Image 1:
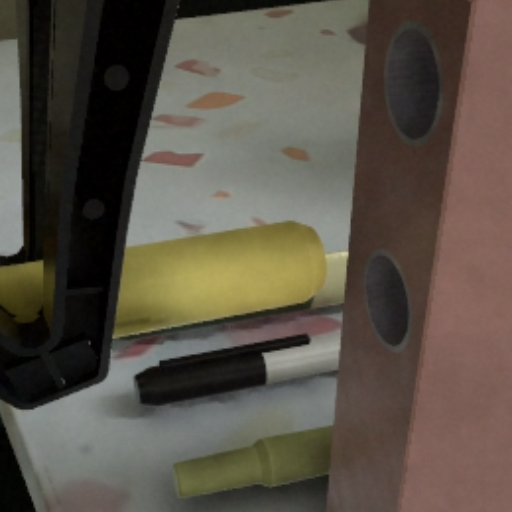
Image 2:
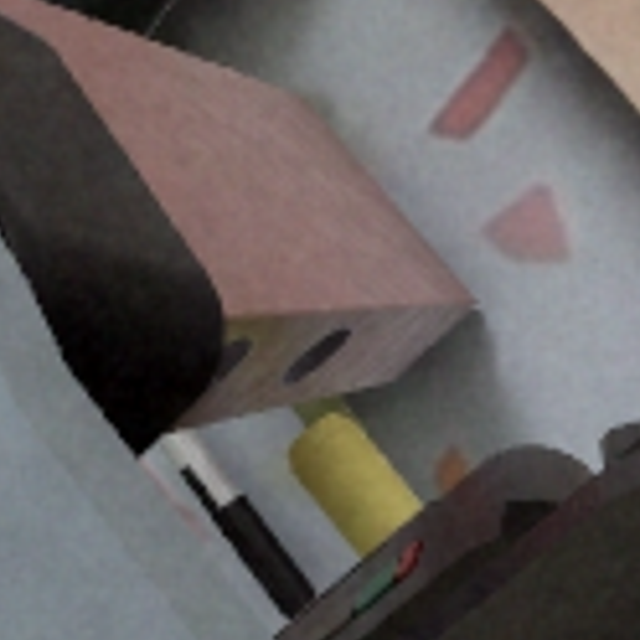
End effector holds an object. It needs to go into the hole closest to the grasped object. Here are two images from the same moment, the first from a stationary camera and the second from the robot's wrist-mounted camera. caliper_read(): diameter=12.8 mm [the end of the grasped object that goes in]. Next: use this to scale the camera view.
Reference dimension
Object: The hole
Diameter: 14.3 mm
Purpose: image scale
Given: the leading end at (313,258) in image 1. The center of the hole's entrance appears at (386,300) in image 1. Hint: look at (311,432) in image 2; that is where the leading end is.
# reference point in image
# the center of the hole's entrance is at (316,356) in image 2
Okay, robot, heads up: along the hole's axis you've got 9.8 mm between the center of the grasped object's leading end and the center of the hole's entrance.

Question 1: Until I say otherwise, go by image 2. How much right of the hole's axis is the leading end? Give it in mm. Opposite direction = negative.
-8.2
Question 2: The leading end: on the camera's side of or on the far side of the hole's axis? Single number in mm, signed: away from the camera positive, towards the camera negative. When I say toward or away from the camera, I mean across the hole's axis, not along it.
-2.8
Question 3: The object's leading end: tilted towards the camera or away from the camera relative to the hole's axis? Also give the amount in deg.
Away, 1°
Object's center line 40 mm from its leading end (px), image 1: (57,303)
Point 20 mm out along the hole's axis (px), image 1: (265,323)
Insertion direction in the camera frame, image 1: [0.95, -0.18, 0.24]
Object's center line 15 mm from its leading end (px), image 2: (370,505)
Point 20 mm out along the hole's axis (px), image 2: (392,452)
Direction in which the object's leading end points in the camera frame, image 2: [-0.62, -0.76, 0.21]
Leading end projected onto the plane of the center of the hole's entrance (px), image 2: (273,385)
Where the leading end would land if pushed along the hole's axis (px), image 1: (371,248)
